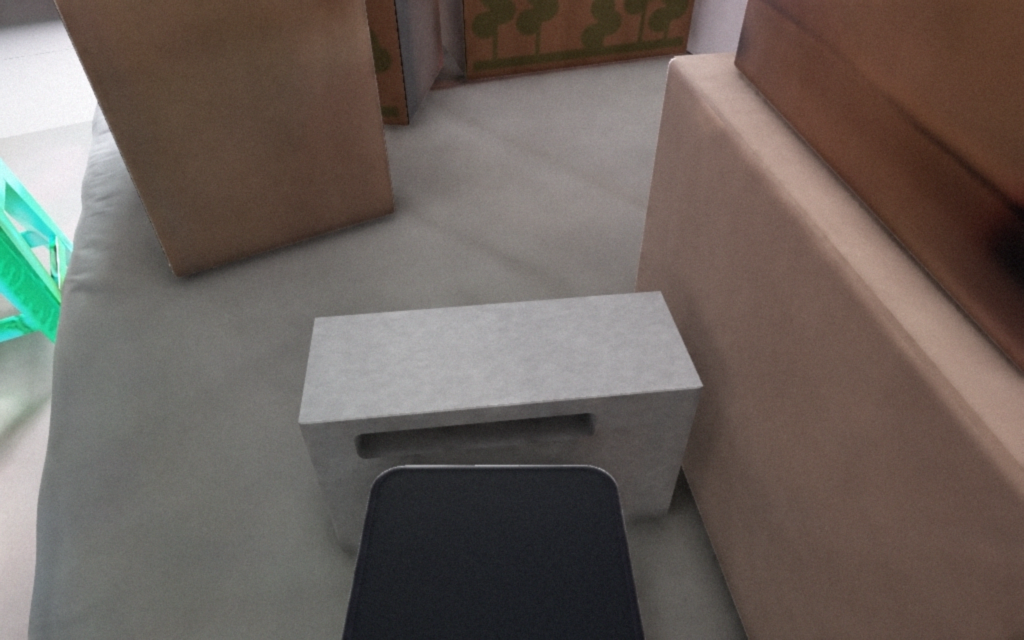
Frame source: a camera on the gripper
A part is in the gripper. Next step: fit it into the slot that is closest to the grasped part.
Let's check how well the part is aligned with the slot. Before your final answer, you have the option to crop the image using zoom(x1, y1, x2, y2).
zoom(170, 220, 590, 640)
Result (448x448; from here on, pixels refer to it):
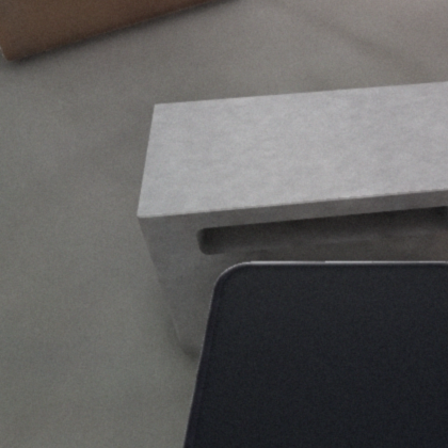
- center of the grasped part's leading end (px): (346, 269)
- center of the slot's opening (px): (328, 230)
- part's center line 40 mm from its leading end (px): (345, 391)
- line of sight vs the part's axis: 50°
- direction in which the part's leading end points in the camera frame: [-0.02, -0.61, 0.80]
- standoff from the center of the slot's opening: 12.3 mm
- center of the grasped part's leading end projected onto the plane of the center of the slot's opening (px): (342, 237)
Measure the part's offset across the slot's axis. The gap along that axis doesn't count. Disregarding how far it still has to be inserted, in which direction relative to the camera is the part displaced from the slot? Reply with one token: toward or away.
away
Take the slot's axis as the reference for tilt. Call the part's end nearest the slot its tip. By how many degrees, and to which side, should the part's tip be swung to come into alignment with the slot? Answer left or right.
6 degrees, left
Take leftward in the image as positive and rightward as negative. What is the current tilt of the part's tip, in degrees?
-6°
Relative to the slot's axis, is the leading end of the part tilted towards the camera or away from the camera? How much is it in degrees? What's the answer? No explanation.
away, 5°
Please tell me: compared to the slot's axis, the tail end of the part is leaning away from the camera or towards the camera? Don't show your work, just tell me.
towards
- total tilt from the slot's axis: 7°
